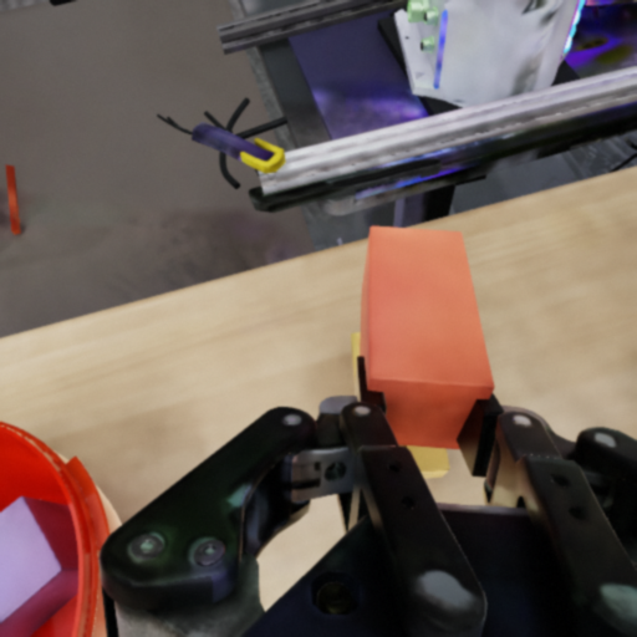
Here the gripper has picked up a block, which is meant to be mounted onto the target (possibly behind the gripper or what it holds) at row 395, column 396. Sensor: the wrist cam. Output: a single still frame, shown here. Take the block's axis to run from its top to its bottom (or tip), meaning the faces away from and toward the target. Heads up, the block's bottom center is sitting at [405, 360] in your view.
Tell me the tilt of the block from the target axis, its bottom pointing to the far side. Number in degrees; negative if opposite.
-17
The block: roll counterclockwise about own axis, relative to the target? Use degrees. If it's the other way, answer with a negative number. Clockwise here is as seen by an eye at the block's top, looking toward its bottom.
-8
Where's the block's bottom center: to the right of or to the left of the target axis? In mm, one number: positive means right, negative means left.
0.2
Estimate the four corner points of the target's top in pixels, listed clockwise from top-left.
[349, 331], [423, 324], [451, 470], [365, 477]
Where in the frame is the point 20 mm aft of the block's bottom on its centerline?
[413, 325]
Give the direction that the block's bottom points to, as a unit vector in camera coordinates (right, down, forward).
[-0.02, 0.70, 0.72]
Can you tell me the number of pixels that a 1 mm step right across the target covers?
2.1
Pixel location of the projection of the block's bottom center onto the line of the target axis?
[405, 359]
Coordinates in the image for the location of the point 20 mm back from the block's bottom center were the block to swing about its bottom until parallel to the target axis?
[410, 338]
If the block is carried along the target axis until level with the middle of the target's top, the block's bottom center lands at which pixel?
[396, 396]
